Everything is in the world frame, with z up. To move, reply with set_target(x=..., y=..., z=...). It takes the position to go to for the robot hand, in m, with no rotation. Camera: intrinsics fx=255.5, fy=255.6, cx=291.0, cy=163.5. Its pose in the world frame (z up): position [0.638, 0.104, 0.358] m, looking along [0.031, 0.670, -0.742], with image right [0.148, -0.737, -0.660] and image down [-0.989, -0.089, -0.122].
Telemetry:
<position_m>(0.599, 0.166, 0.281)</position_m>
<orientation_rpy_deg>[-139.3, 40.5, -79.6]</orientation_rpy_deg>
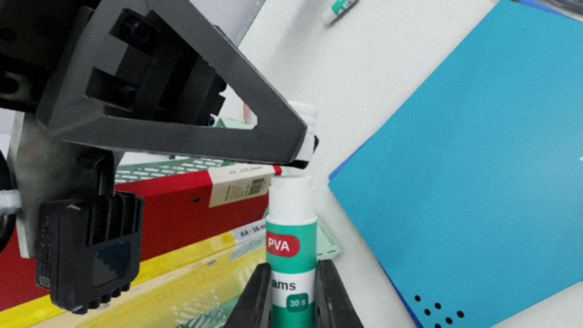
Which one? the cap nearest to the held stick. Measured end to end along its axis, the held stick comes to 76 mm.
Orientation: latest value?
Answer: [-139.3, 40.5, -79.6]

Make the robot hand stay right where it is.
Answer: set_target(x=0.599, y=0.166, z=0.281)
